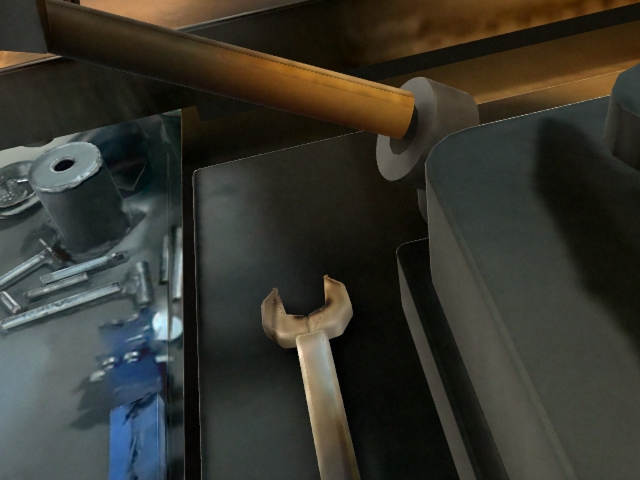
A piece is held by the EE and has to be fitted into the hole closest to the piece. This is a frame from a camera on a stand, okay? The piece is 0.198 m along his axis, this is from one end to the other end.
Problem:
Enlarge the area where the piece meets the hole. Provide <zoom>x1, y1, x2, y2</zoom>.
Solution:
<zoom>270, 0, 500, 230</zoom>
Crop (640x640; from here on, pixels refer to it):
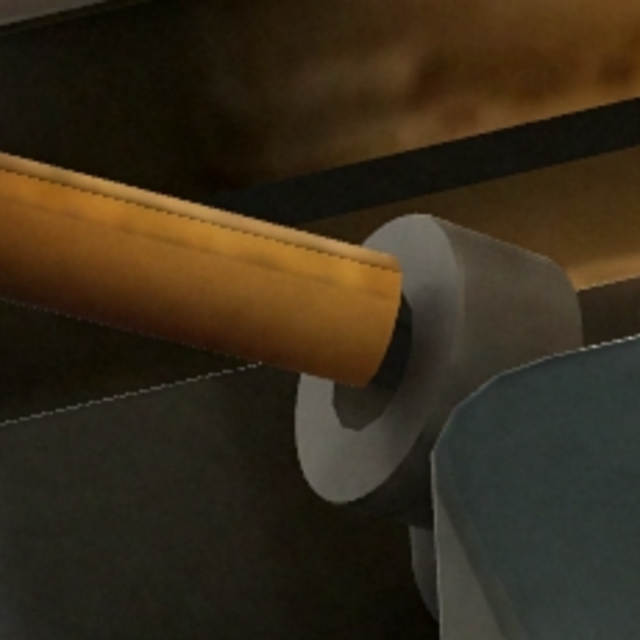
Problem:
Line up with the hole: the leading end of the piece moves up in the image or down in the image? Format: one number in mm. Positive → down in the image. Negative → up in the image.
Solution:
+3.5
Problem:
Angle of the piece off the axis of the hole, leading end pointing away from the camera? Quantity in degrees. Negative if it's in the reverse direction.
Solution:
-12
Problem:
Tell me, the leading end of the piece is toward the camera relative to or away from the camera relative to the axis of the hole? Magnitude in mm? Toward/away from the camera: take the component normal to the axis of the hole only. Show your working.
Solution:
Leading end at (375, 322), hole at (371, 359)
Gap along the axis ≈ 4.1 mm
Pushed straight in, it lands at (411, 333)
Its miss has a component of 29.6 px toward the camera
Scale that way ≈ 4.9 px/mm
Offset = 29.6 / 4.9 = 6.0 mm
Answer: 6.0 mm toward
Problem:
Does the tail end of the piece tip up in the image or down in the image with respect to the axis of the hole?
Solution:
Down
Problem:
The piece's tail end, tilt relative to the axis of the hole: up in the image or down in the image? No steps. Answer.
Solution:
Down
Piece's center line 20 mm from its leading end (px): (175, 271)
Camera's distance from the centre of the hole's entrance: 18.0 cm
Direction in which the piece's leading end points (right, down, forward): [0.96, 0.20, 0.19]
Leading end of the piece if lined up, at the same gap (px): (336, 348)
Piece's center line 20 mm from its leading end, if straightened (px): (190, 262)
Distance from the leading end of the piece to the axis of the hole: 7.0 mm
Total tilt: 13 degrees
